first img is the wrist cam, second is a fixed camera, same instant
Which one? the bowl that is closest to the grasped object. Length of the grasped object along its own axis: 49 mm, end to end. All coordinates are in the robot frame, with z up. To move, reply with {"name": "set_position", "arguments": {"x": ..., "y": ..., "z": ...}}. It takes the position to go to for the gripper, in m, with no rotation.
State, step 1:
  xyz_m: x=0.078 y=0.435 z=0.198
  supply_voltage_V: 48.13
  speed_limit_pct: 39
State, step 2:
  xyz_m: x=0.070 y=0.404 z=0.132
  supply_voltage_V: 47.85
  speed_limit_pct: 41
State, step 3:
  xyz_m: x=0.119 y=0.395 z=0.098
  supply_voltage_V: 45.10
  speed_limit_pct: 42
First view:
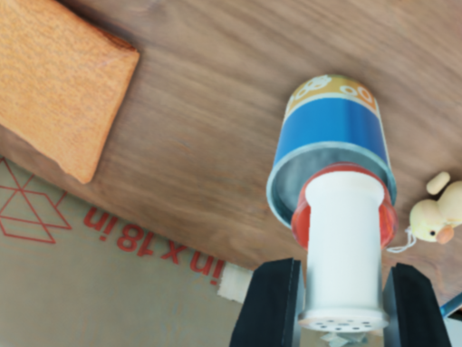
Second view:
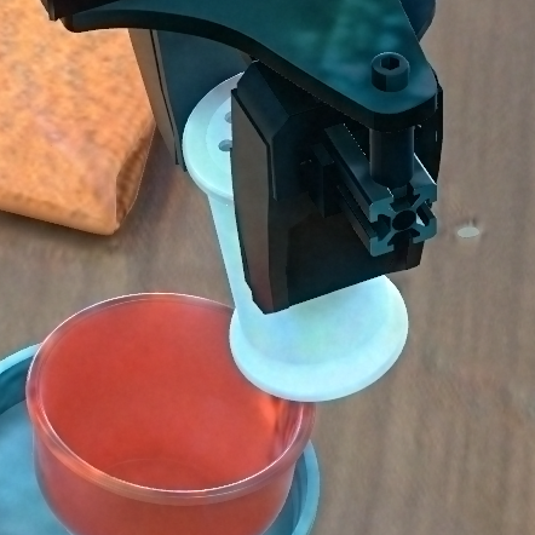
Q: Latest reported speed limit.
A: 42%
